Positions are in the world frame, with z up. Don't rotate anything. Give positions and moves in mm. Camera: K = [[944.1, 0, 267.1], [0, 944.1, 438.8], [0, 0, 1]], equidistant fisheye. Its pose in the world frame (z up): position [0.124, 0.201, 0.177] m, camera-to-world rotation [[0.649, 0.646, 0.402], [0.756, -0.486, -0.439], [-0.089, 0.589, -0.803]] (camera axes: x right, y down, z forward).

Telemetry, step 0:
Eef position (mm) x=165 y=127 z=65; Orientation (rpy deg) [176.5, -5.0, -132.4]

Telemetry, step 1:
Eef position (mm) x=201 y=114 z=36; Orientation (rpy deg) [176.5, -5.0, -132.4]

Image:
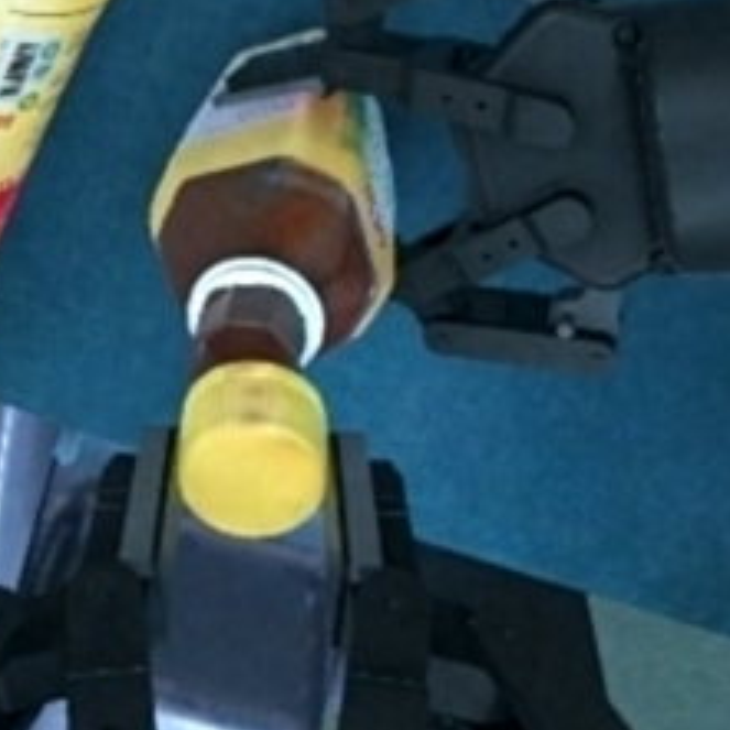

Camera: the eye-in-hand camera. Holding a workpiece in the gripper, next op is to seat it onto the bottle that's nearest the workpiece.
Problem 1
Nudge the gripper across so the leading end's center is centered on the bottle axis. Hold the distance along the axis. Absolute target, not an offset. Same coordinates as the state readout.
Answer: x=194 y=118 z=36

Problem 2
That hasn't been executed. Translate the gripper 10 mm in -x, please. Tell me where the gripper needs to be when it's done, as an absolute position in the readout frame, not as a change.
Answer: x=191 y=114 z=36

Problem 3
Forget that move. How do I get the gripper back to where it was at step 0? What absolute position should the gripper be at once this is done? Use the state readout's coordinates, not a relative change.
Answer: x=165 y=127 z=65
